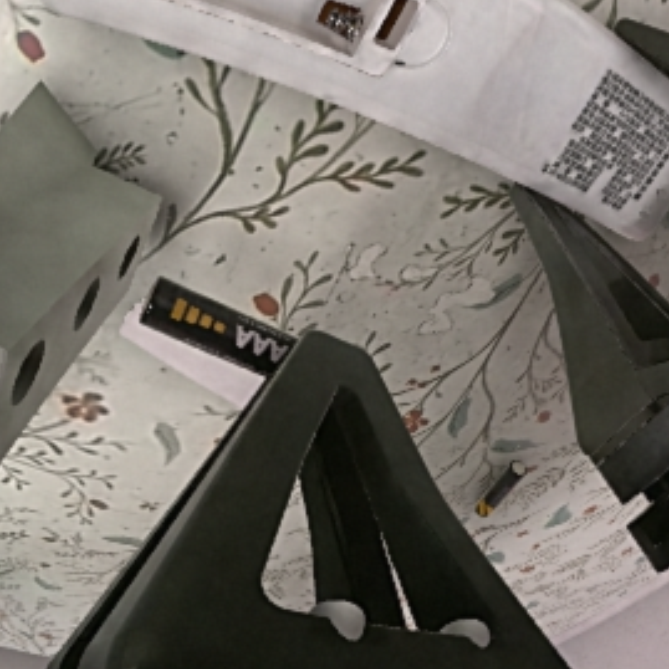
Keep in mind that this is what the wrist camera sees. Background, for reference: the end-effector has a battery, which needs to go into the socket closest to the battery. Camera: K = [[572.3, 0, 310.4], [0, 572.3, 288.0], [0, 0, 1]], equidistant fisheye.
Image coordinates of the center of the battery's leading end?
(146, 298)
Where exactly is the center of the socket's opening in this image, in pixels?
(87, 304)
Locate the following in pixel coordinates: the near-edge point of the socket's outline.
(81, 302)
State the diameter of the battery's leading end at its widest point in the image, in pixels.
53
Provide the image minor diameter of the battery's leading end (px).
4
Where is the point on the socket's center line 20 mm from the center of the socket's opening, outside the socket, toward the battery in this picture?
(180, 347)
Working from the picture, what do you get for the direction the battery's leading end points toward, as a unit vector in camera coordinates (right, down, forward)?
[-0.85, -0.41, -0.32]
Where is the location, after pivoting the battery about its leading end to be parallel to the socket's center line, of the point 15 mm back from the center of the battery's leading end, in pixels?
(217, 329)
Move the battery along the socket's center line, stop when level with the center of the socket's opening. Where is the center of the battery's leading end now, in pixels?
(100, 276)
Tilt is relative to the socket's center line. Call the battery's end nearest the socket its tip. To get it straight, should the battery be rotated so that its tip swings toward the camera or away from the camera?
Away from the camera
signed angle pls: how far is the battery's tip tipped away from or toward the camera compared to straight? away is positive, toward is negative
-11°
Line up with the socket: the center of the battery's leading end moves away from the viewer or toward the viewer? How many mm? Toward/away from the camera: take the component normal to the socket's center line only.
Can't tell exactly from this view: probably between 9.0 mm toward and 1.0 mm away. I'd look again from closer, or from another side.
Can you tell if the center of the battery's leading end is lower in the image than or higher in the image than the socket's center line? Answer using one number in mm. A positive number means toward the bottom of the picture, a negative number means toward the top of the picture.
-6.0
